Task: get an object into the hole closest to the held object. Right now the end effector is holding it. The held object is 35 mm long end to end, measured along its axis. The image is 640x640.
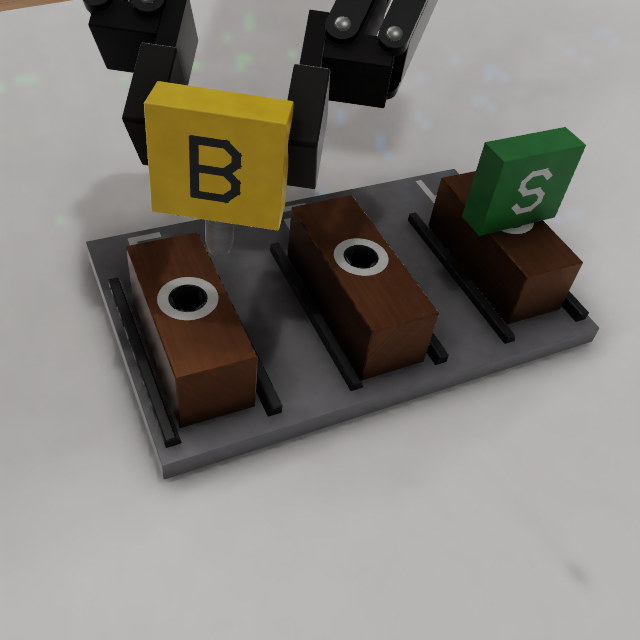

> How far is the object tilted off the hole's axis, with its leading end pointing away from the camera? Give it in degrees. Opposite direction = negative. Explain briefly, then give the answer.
If it were straight, the object would be seen about 48° from end-on
It's seen about 51° from end-on
Its top leans 51 - 48 = 3° away from the camera, so its leading end points towards the camera
Answer: -3
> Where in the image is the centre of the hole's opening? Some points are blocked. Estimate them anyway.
[187, 297]
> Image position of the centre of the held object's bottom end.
[219, 250]
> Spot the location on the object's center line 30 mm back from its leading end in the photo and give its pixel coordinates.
[220, 126]
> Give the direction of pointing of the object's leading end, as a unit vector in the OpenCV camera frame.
[-0.10, 0.71, 0.69]
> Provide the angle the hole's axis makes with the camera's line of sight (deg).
44°
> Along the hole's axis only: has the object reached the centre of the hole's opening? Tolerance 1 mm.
no
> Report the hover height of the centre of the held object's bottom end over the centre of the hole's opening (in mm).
15.3 mm
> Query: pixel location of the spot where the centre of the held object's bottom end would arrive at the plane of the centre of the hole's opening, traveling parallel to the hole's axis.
[219, 299]
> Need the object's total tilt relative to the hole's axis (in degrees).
3°
